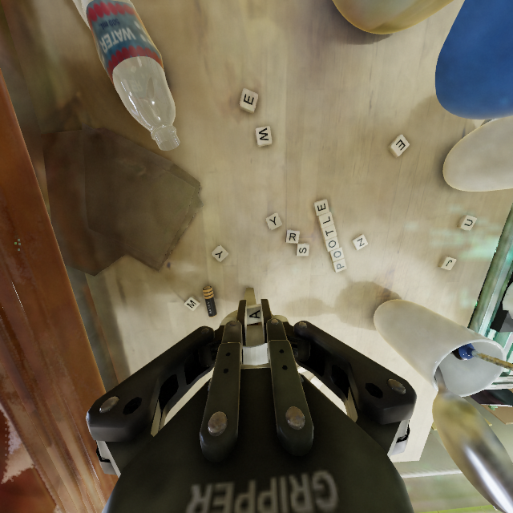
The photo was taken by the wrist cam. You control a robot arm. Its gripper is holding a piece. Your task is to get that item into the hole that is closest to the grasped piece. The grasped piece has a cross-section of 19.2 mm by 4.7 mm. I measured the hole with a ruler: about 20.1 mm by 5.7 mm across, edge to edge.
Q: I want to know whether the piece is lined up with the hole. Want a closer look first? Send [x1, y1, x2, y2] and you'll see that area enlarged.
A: [200, 260, 300, 360]
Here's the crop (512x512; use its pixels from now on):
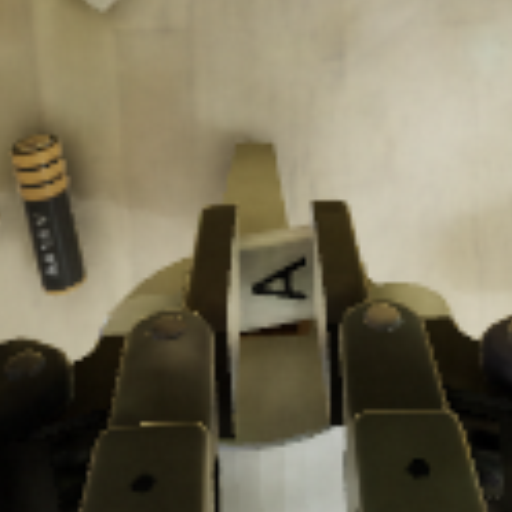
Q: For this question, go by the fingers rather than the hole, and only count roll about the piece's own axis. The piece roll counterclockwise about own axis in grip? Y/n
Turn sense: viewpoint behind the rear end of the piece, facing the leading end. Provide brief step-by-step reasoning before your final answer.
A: Across its leading end, its midline runs from [229, 328] to [321, 310]
Square in the fingers, that would run from [228, 321] to [323, 317]
So it's rolled about 13° counterclockwise
=> Yes
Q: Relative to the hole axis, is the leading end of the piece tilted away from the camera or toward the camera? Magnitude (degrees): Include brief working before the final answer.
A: If it were straight, the piece would be seen about 53° from end-on
It's seen about 51° from end-on
Its rear end leans 53 - 51 = 2° toward the camera, so its leading end points away from the camera
=> Away, 2 degrees
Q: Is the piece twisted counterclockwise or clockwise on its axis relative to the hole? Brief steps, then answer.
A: Across its leading end, its midline runs from [229, 328] to [321, 310]
Matched to the hole, that would run from [228, 321] to [323, 317]
So it's rolled about 13° counterclockwise
=> Counterclockwise
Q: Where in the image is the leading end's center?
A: [276, 319]
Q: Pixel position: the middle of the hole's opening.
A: [250, 326]
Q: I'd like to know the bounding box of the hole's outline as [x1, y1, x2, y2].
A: [200, 314, 299, 337]
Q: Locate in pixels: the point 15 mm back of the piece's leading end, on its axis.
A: [274, 255]
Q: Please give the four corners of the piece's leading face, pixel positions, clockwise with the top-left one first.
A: [227, 320], [318, 302], [325, 318], [231, 336]
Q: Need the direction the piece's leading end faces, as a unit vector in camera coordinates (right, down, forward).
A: [0.02, 0.96, 0.27]
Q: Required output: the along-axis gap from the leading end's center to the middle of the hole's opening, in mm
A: 3.5 mm
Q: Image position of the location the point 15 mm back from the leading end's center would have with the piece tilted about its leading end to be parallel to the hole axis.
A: [273, 253]
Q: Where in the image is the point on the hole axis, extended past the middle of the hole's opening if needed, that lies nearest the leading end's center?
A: [249, 311]
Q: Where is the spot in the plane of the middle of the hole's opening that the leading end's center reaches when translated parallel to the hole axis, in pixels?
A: [276, 334]
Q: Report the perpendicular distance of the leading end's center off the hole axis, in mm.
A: 6.2 mm
